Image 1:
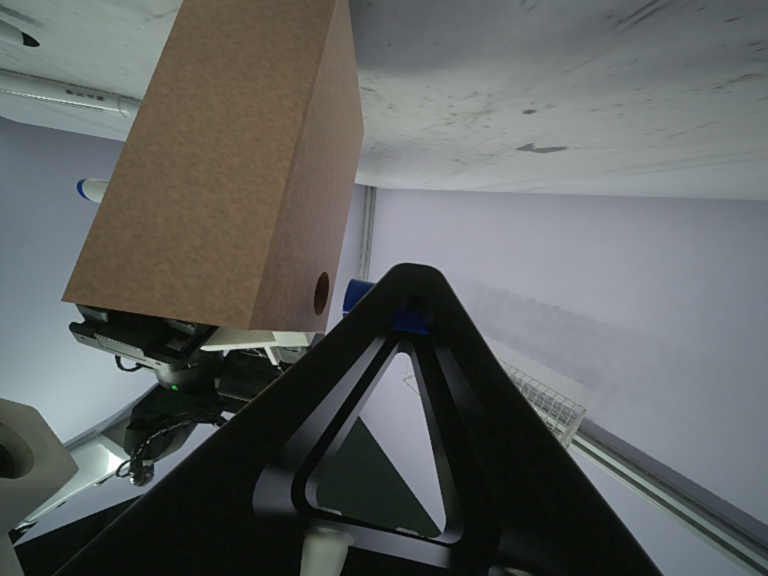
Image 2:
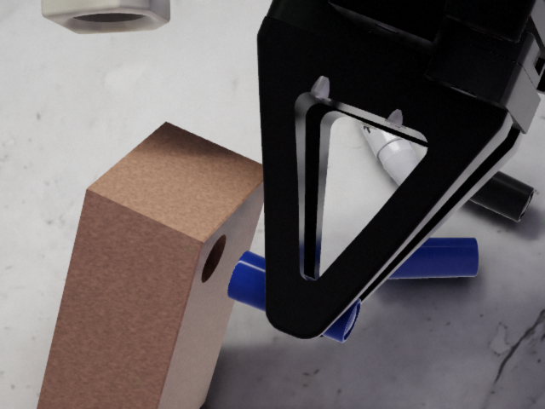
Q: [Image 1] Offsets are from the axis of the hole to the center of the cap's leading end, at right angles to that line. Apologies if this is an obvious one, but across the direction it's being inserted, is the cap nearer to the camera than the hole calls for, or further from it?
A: further
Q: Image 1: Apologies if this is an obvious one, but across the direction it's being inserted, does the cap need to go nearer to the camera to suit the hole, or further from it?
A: nearer
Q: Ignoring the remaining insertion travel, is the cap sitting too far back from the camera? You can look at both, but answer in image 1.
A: Yes.
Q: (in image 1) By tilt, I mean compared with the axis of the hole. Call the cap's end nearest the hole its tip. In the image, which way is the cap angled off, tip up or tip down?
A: Tip up
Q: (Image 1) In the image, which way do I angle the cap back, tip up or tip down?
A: Tip down
